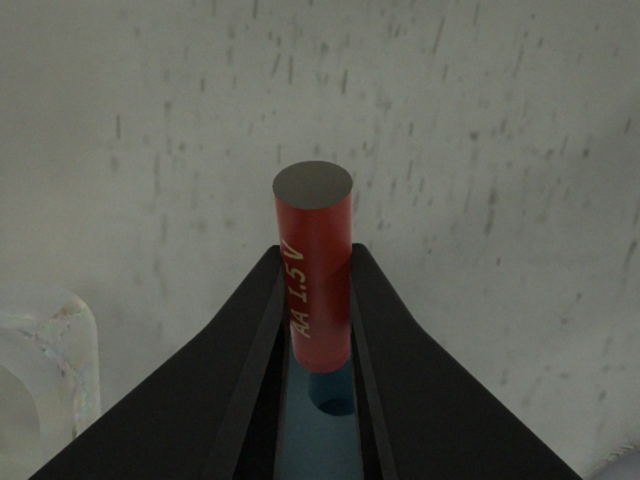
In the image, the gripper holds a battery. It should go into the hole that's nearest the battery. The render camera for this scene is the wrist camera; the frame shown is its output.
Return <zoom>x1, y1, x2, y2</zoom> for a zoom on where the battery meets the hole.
<zoom>100, 90, 490, 480</zoom>
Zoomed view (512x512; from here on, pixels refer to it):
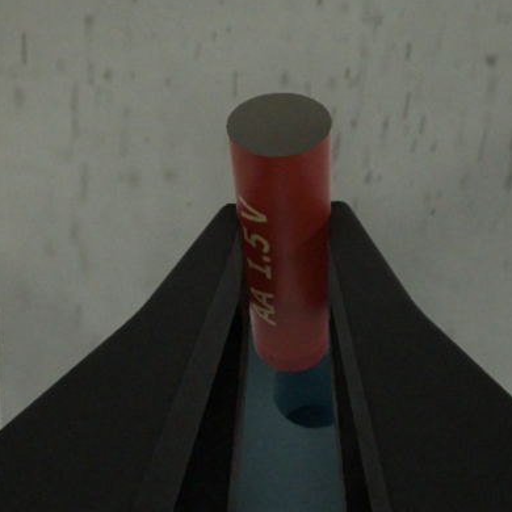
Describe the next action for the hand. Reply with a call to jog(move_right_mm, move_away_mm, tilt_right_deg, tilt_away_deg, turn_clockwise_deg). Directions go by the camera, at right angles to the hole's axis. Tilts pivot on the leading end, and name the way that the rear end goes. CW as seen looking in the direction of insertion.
jog(4.0, 3.3, 0, -1, 0)
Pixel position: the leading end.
(291, 342)
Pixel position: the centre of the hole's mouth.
(313, 388)
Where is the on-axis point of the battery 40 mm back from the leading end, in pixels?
(282, 177)
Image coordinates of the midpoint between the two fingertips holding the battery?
(286, 231)
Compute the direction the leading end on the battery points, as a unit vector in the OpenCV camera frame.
[0.04, 0.73, 0.69]
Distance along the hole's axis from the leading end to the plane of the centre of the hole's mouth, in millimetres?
23 mm
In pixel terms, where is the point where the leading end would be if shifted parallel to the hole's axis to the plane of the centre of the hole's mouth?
(294, 403)
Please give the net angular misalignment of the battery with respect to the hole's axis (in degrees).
1 deg
